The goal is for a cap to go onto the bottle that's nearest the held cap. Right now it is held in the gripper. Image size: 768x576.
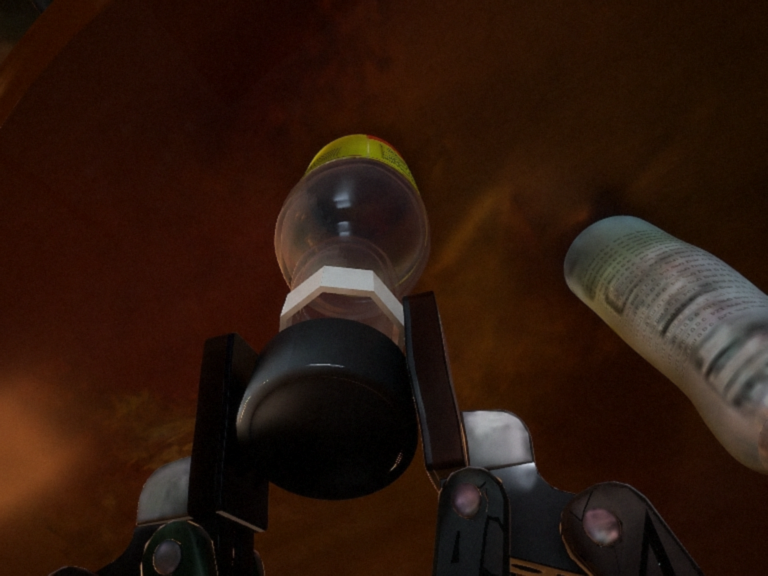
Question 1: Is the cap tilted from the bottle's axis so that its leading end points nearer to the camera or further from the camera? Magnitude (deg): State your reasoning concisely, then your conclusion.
If it were straight, the cap would be seen about 30° from end-on
It's seen about 39° from end-on
Its rear end leans 39 - 30 = 9° further from the camera, so its leading end points nearer to the camera
=> 9° nearer
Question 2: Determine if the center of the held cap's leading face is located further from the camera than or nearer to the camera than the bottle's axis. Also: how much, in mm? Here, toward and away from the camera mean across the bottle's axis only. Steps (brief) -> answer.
Leading end at (333, 383), bottle at (340, 346)
Gap along the axis ≈ 4.7 mm
Pushed straight on, it lands at (334, 372)
Its miss has a component of 26.5 px further from the camera
Scale that way ≈ 3.95 px/mm
Offset = 26.5 / 3.95 = 6.7 mm
=> 6.7 mm further
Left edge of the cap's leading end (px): (253, 375)
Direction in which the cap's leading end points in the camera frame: [0.00, -0.49, 0.87]
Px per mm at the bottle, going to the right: 4.5
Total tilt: 9°
